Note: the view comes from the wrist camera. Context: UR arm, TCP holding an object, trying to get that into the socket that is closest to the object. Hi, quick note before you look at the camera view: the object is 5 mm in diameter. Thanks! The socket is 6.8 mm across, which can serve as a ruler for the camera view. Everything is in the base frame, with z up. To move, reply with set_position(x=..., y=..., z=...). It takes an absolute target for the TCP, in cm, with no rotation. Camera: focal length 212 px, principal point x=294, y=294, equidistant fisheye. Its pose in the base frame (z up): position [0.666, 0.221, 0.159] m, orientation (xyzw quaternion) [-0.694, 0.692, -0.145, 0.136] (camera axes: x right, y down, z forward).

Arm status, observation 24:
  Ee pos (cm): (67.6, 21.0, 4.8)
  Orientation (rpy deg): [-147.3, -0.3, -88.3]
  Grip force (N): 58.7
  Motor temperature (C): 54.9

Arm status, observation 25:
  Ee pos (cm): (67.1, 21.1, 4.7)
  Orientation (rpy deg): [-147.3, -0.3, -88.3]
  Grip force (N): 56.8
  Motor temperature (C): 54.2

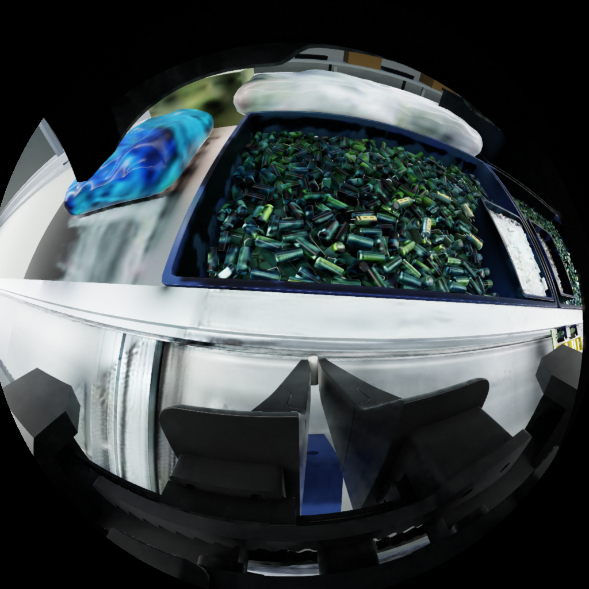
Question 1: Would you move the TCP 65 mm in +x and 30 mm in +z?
set_position(x=73.6, y=21.1, z=7.7)

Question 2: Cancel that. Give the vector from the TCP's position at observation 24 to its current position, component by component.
(-0.5, 0.1, -0.1)

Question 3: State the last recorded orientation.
[-147.3, -0.3, -88.3]
